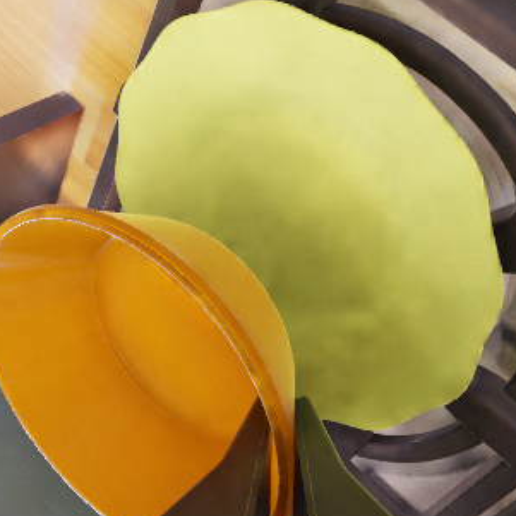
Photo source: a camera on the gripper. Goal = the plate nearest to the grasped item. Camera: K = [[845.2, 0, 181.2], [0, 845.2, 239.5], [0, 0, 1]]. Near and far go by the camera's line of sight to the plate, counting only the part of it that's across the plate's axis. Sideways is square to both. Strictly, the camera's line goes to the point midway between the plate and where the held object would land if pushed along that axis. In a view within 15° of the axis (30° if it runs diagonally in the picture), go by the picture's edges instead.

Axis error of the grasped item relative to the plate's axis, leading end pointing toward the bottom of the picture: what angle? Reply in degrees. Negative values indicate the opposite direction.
-3.3
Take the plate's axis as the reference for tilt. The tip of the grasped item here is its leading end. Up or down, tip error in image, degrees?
Up 3.3°
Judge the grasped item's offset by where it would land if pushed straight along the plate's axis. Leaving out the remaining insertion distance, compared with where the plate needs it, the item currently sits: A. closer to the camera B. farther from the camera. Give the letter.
B
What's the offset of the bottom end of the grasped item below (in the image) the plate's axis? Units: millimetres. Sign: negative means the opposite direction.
+6
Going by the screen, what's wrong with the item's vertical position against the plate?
It's low
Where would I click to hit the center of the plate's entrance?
(271, 239)
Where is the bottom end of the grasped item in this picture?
(192, 327)
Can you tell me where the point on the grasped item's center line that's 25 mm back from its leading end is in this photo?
(117, 392)
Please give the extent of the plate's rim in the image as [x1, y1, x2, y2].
[138, 62, 444, 396]
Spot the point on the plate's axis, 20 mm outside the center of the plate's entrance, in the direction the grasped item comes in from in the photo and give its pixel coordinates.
(216, 277)
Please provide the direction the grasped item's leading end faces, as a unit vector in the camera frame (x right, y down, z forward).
[0.60, -0.44, 0.67]
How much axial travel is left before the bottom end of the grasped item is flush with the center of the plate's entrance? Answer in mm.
21 mm
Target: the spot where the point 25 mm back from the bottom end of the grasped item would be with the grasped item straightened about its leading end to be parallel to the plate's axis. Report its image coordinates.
(113, 386)
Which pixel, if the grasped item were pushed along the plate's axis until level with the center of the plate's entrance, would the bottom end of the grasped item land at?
(247, 286)
